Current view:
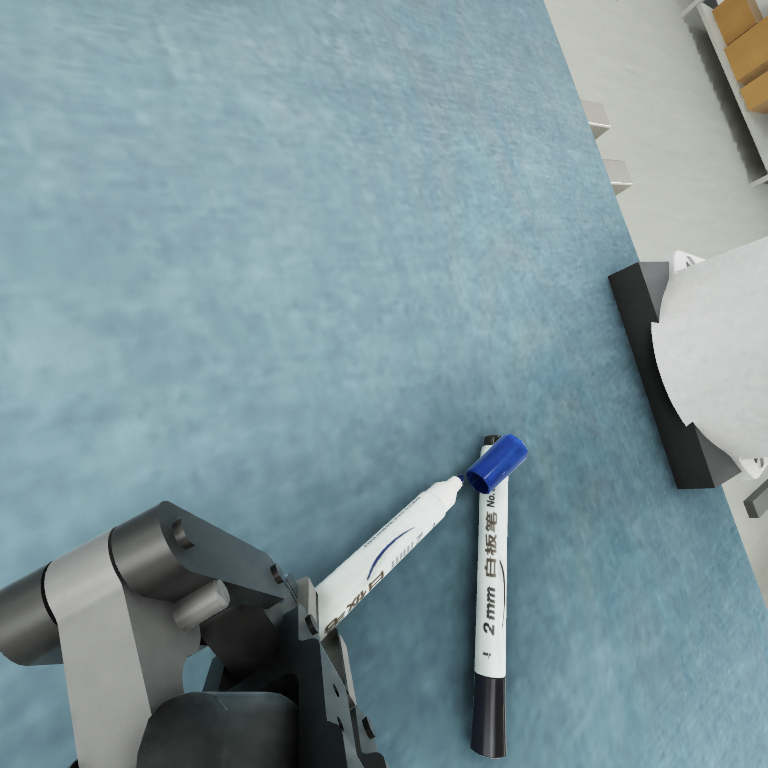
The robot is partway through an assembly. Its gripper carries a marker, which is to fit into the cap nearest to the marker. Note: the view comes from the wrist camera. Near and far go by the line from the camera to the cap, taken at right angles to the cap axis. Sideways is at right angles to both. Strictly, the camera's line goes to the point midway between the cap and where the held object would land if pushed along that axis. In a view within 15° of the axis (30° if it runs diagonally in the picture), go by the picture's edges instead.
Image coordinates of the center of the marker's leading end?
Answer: (463, 475)

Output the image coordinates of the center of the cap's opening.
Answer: (477, 482)

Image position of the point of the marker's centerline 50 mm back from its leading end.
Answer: (399, 536)

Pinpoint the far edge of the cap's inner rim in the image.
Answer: (473, 486)

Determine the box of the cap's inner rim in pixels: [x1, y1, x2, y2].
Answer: [467, 471, 488, 493]

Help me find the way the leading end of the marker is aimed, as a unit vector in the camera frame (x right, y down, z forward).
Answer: [0.65, -0.38, 0.66]

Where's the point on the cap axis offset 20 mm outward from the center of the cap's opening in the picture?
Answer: (450, 508)

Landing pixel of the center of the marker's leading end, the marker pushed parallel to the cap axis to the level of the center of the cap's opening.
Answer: (466, 472)

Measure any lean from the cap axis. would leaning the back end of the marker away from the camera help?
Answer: yes

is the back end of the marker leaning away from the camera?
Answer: no

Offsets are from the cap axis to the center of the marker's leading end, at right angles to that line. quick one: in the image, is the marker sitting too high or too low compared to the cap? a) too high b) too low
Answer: a

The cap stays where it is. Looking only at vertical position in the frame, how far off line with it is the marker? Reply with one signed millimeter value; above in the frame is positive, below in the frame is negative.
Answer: +7.0 mm

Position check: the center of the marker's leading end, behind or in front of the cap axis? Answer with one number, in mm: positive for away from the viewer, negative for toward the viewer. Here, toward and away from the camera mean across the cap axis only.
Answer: +1.6
